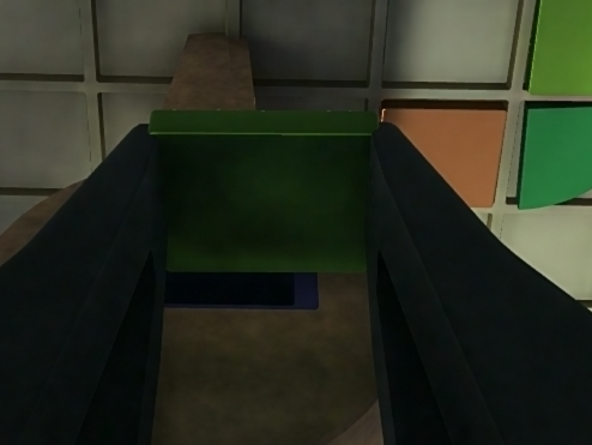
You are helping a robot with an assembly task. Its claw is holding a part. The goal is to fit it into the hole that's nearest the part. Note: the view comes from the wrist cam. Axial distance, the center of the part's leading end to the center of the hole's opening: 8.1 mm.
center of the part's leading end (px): (266, 260)
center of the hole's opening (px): (188, 286)
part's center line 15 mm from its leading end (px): (267, 185)
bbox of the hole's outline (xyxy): [76, 267, 295, 305]
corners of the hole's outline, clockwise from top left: (85, 267), (294, 271), (295, 305), (76, 302)
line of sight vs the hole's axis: 47°
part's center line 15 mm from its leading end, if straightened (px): (268, 165)
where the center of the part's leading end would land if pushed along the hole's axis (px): (265, 308)
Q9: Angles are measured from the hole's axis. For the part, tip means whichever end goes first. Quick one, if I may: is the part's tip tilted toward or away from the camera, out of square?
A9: Away
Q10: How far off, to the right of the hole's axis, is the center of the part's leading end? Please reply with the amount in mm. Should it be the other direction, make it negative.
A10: 10.4
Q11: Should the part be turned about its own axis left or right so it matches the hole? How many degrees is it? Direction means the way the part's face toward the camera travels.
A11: 1° left
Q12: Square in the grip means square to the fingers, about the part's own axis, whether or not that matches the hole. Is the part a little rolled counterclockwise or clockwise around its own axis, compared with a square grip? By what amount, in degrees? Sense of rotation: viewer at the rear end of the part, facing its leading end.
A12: 0°
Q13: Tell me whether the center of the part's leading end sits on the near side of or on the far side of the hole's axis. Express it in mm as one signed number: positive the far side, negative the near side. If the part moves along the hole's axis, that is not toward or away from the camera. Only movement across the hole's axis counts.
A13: -4.4
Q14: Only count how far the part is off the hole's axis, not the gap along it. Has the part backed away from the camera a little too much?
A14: No
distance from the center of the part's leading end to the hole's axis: 11.3 mm
